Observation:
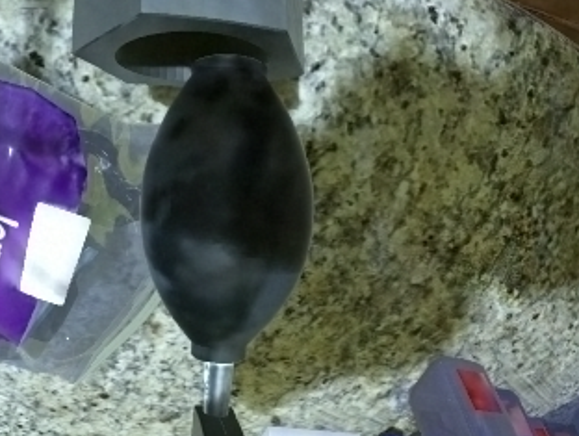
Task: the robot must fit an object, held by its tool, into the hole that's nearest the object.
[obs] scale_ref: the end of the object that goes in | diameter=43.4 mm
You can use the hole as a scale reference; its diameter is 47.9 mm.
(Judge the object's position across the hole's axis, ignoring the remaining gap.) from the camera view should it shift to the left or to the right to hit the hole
to the left
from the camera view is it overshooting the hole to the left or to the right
to the right
